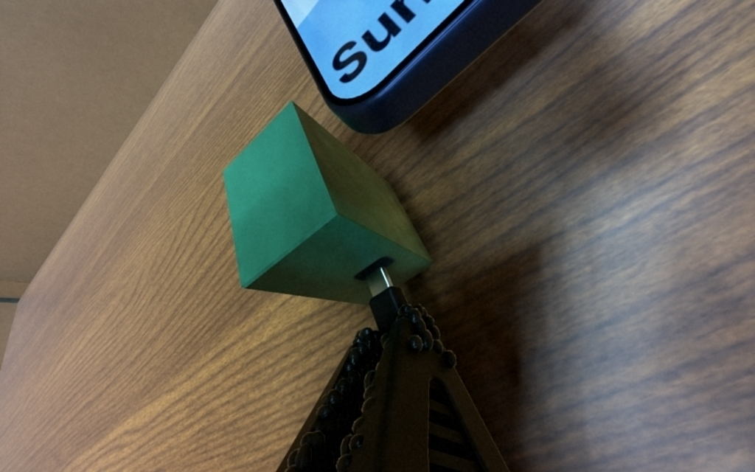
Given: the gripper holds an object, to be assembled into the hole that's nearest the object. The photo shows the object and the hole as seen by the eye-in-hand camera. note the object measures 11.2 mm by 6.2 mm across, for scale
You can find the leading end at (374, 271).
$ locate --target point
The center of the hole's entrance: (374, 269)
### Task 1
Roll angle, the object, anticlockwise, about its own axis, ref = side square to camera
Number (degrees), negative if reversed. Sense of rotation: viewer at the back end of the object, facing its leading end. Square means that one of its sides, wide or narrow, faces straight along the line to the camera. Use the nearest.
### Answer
35.6
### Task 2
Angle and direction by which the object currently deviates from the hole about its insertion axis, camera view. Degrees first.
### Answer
10.5° counterclockwise
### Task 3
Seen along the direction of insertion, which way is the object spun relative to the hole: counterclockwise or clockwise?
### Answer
It's spun counterclockwise.
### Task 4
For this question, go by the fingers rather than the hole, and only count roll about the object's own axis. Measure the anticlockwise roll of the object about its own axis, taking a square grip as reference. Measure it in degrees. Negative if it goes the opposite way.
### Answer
-1.4
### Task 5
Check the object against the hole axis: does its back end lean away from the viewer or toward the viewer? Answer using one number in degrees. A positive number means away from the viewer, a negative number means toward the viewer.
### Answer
5.1
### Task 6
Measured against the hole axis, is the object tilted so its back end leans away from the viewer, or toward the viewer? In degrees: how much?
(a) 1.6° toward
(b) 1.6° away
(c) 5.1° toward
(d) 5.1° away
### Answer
d
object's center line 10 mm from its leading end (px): (386, 299)
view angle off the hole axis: 65.9°
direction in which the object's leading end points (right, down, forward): [-0.37, -0.83, 0.42]
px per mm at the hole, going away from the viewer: 1.3
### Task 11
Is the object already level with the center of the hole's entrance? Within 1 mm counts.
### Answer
yes
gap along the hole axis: 1 mm
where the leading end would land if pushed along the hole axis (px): (373, 269)
